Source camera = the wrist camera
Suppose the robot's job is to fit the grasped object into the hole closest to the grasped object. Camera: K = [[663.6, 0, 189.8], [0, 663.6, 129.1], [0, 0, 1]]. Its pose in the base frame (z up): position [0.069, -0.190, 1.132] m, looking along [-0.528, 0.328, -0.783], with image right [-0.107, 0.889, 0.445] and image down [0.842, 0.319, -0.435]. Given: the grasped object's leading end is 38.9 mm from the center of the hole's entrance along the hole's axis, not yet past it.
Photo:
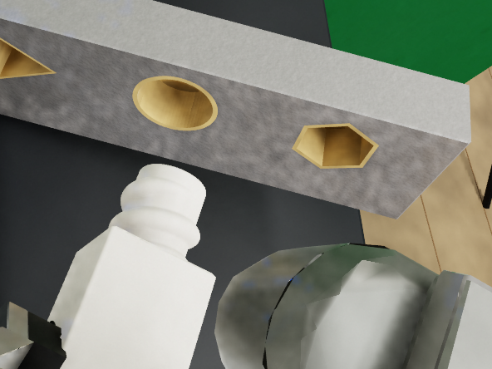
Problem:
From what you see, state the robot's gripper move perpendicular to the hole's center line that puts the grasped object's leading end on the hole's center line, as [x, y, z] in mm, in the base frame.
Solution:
[0.0, -0.4, -18.0]

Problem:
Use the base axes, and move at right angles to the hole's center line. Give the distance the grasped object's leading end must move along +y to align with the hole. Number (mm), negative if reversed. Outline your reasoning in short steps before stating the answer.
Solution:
Move right ≈ -5.8 mm, along [0.11, 0.95, 0.30]
Move to the far side ≈ 17.1 mm, along [0.03, 0.30, -0.95]
y: -5.8 × 0.95 + 17.1 × 0.3 = -0.4 mm
Answer: -0.4

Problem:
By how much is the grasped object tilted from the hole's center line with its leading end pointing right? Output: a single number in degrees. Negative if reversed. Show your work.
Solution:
Leading end at (172,182)
50 mm back along its center line: (109,354)
If it were straight, that would be at (127,357)
The difference has a component of 17.3 px left
At about 4.11 px/mm, that's 17.3 / 4.11 = 4.2 mm
Its tail end leans asin(4.2 / 50) = 5° that way, so its leading end points right
Answer: 5

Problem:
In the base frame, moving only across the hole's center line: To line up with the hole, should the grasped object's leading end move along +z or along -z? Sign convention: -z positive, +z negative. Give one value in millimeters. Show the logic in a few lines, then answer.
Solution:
Move right ≈ -5.8 mm, along [0.11, 0.95, 0.30]
Move to the far side ≈ 17.1 mm, along [0.03, 0.30, -0.95]
z: -5.8 × 0.3 + 17.1 × -0.95 = -18.0 mm
Answer: 18.0

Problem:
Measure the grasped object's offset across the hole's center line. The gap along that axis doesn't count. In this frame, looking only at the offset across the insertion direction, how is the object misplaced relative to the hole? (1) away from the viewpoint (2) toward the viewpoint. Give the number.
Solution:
2

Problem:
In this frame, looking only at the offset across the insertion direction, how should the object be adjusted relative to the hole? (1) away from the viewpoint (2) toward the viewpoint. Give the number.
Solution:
1
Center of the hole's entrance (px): (174,104)
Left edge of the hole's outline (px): (137,94)
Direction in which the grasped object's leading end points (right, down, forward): [0.30, -0.80, 0.52]
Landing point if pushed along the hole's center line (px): (200,78)
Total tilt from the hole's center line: 6 degrees
